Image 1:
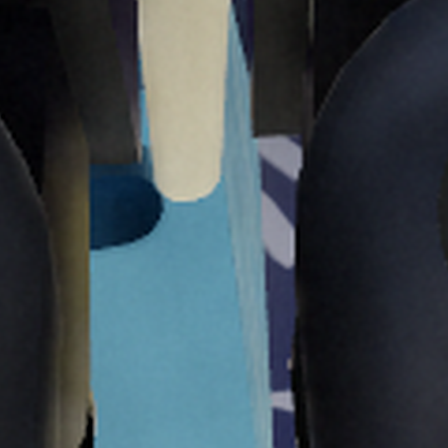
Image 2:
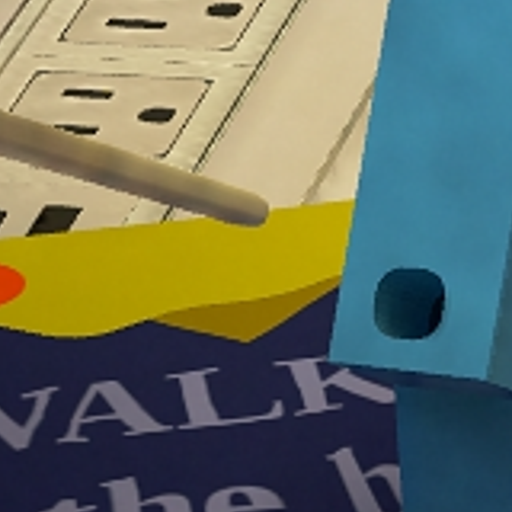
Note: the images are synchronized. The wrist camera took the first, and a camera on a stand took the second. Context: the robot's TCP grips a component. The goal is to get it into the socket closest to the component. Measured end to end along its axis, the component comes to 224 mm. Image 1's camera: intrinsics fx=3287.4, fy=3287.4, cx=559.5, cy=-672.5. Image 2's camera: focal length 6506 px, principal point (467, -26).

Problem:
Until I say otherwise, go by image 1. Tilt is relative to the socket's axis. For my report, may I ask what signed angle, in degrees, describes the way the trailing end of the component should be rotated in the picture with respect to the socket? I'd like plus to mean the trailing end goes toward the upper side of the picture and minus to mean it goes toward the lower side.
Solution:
-1.7°
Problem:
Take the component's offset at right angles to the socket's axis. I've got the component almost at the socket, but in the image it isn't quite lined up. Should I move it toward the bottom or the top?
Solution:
top
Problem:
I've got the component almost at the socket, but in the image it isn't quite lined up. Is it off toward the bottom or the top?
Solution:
bottom
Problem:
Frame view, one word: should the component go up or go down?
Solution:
up
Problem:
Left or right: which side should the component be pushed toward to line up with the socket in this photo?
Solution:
left
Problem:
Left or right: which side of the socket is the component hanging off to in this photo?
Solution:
right
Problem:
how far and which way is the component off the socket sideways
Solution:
7 mm right
